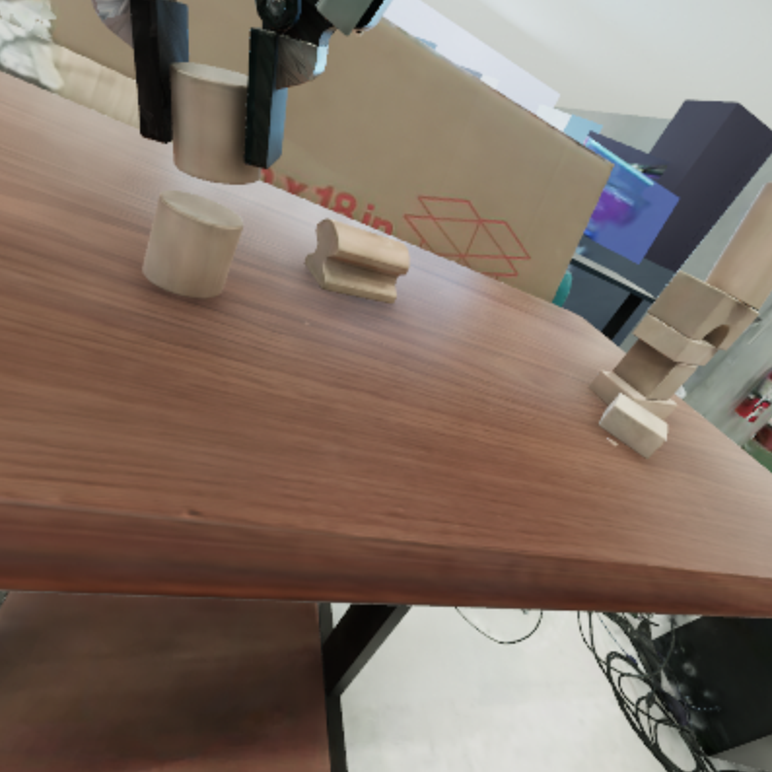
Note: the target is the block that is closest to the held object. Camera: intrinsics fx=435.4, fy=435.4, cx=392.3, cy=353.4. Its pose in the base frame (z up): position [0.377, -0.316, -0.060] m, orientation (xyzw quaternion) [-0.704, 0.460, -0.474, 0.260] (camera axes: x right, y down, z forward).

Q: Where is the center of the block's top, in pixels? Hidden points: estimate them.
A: (204, 208)

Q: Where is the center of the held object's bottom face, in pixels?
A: (218, 170)

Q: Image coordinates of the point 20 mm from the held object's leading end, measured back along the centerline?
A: (219, 108)

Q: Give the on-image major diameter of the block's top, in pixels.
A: 89

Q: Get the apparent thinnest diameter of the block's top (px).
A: 24

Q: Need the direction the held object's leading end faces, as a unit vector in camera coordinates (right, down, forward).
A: [-0.24, 0.78, 0.58]

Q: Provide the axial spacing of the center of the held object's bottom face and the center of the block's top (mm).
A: 13.5

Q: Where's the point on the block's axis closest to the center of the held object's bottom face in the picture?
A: (213, 171)

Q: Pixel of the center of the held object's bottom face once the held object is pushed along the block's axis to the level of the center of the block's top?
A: (209, 205)

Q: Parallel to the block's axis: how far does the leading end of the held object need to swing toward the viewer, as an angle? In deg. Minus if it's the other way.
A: 6

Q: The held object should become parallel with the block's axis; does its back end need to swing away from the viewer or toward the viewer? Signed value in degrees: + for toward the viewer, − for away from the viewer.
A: -6

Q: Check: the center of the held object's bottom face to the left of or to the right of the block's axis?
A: Right

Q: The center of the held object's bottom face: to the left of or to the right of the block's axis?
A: Right

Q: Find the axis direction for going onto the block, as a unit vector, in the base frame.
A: [0.00, 0.00, -1.00]

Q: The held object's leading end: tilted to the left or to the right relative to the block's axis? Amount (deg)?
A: 13 deg right

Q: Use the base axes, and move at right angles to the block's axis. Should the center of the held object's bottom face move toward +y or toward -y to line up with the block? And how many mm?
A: 0.8 mm -y

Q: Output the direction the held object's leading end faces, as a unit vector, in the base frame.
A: [0.18, -0.17, -0.97]

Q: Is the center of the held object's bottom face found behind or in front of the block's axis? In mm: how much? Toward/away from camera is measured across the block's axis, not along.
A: Hard to tell from this view: probably between 3.0 mm behind and 13.0 mm behind. I'd look again from closer, or from another side.
